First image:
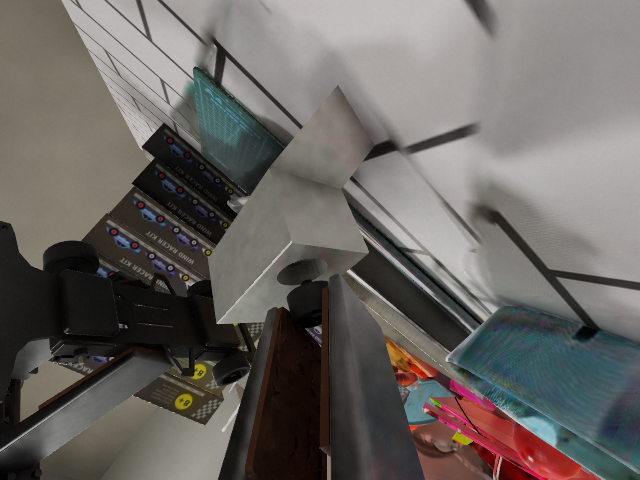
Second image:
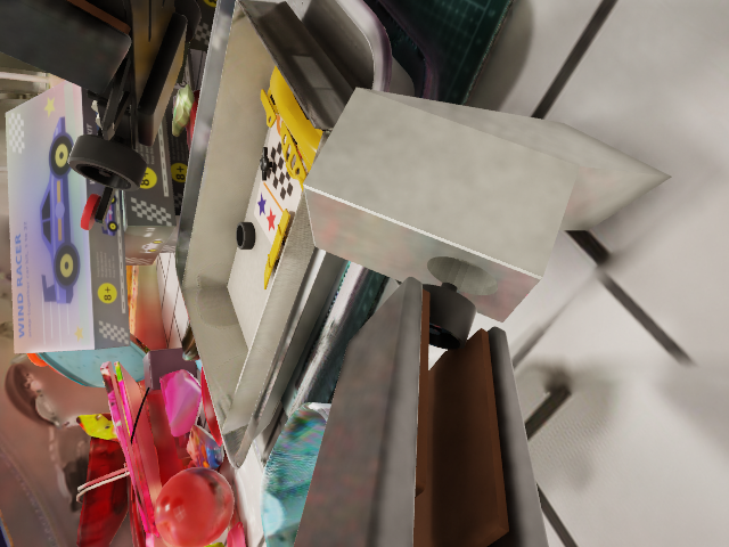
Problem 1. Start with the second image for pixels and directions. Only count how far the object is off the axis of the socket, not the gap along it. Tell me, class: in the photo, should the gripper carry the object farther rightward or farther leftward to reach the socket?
It should carry it farther rightward.

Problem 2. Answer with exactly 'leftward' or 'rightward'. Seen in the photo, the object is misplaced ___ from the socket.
leftward

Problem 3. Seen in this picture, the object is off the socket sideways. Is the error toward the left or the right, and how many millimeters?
Toward the left, 1.8 mm

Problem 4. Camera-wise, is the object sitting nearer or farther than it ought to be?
farther

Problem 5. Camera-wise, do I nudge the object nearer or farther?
nearer

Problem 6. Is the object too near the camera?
No
